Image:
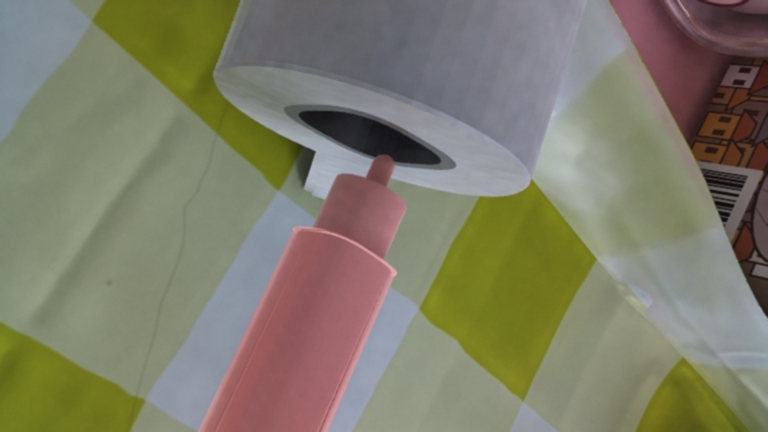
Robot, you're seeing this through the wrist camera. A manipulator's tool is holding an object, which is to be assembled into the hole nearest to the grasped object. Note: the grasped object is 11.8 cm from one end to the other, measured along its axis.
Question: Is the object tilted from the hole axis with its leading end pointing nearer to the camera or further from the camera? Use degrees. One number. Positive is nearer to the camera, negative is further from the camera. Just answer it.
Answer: -8

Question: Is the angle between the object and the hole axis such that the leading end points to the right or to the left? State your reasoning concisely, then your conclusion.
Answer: Leading end at (387, 156)
30 mm back along its center line: (303, 341)
If it were straight, that would be at (321, 349)
The difference has a component of 19.6 px to the left
At about 7.11 px/mm, that's 19.6 / 7.11 = 2.8 mm
Its rear end leans asin(2.8 / 30) = 5° that way, so its leading end points to the right
Answer: right
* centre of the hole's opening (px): (369, 138)
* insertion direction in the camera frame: [0.32, -0.94, 0.15]
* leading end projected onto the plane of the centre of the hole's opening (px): (390, 148)
